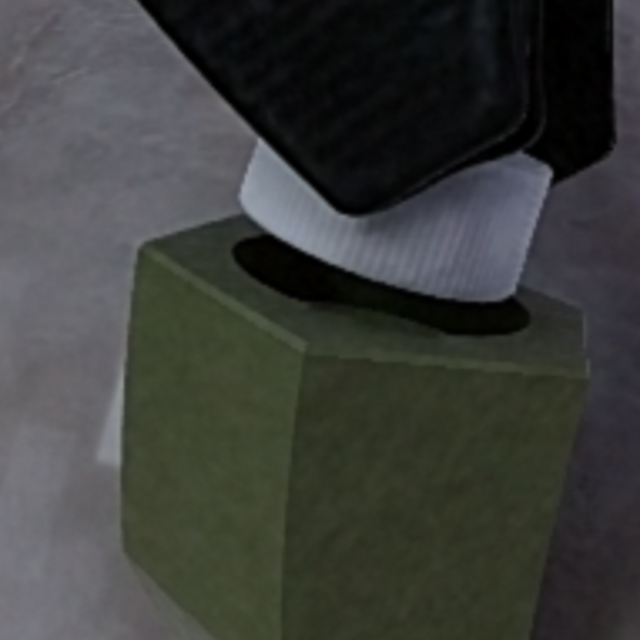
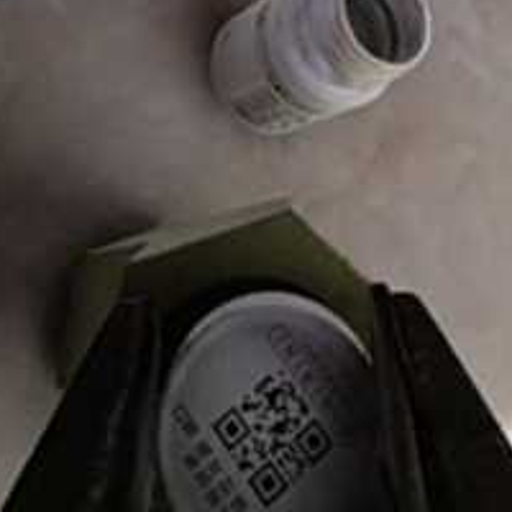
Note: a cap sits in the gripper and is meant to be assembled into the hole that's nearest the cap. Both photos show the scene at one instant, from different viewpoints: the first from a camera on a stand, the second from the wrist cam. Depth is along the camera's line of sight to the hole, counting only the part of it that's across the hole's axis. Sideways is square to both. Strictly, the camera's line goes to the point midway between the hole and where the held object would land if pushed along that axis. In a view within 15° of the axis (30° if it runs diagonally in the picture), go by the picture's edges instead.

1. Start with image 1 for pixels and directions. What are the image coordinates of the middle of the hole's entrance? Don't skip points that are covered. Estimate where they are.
(382, 279)

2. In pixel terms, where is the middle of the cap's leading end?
(377, 241)

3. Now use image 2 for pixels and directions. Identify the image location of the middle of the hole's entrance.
(254, 402)

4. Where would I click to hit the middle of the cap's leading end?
(273, 414)

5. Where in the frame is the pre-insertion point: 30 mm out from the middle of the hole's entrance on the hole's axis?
(252, 501)

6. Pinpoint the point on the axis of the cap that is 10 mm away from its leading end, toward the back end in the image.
(272, 432)

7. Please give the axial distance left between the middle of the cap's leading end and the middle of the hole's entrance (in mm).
4 mm

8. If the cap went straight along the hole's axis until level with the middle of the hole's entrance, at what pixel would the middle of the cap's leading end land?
(273, 405)

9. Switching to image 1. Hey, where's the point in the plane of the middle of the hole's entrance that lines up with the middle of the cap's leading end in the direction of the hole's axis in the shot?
(368, 281)

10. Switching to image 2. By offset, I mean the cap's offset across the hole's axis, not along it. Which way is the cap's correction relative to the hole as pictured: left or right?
Left

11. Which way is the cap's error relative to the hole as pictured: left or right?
Right

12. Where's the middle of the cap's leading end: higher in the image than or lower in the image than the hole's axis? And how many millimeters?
0 mm

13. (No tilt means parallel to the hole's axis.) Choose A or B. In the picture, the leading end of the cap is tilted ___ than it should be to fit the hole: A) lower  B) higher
A

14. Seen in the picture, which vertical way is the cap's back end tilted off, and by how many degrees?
Up, 5°

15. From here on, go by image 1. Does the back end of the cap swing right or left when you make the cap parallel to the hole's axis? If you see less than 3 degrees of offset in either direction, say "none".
Left

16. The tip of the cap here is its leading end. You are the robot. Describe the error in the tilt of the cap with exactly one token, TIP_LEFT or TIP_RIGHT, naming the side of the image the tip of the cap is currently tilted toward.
TIP_LEFT
